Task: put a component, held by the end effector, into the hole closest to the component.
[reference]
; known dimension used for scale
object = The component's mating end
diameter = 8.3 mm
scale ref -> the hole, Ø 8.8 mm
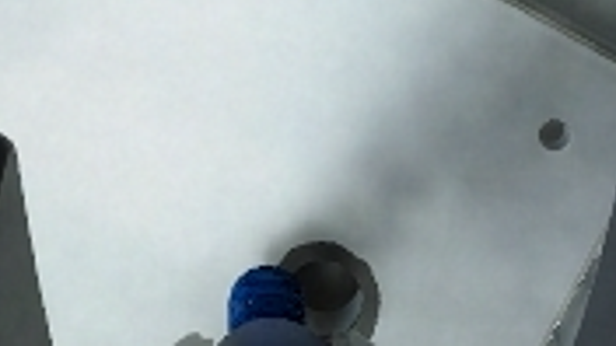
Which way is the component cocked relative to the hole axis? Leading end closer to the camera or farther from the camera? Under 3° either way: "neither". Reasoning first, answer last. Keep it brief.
If it were straight, the component would be seen about 17° from end-on
It's seen about 22° from end-on
Its rear end leans 22 - 17 = 5° farther from the camera, so its leading end points closer to the camera
Answer: Closer
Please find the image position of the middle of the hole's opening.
[323, 300]
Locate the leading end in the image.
[266, 300]
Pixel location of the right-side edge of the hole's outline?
[362, 304]
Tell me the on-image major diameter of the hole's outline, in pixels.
80 px
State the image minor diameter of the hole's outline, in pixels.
78 px
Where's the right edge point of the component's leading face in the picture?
[304, 303]
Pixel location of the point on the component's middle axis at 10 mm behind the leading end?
[268, 338]
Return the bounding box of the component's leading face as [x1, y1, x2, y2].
[228, 262, 304, 337]
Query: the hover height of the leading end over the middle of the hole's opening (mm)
4.2 mm
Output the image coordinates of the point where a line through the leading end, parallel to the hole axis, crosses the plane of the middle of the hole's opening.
[268, 288]
